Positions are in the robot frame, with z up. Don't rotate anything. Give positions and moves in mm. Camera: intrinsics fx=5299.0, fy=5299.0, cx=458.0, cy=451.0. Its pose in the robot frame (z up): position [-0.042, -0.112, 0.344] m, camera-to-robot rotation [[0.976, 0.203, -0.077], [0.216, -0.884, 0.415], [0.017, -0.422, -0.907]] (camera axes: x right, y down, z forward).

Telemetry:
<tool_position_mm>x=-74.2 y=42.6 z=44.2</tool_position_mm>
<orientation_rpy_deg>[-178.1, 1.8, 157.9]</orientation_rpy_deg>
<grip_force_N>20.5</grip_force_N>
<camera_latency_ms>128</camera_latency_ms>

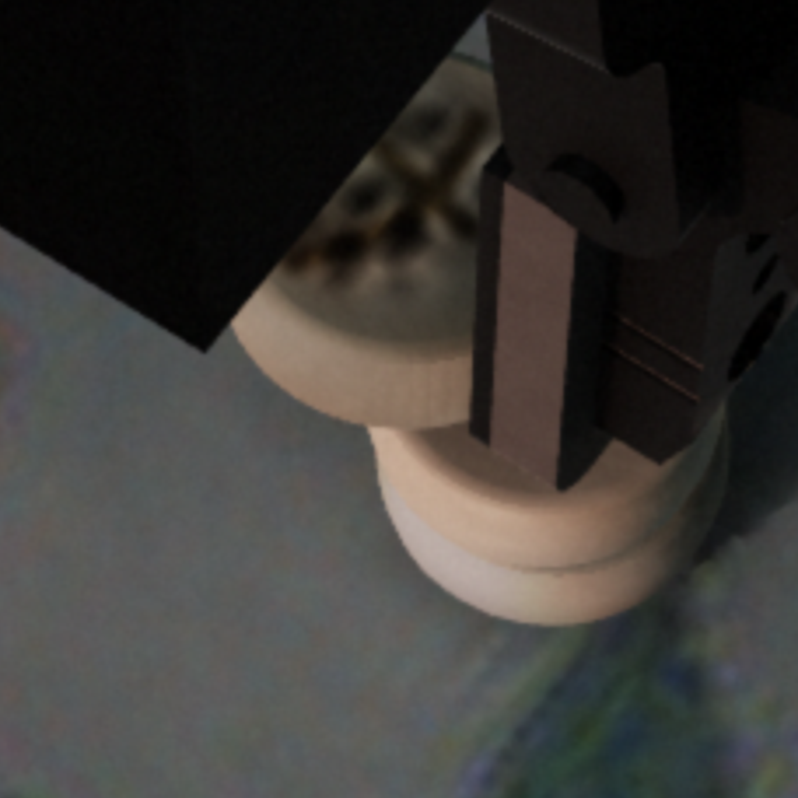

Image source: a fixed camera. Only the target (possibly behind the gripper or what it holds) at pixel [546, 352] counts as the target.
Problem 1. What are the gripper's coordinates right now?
x=-74.2 y=42.6 z=44.2
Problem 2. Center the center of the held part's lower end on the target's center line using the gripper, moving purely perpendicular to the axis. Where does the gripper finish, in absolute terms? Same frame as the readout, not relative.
x=-64.9 y=46.1 z=44.2
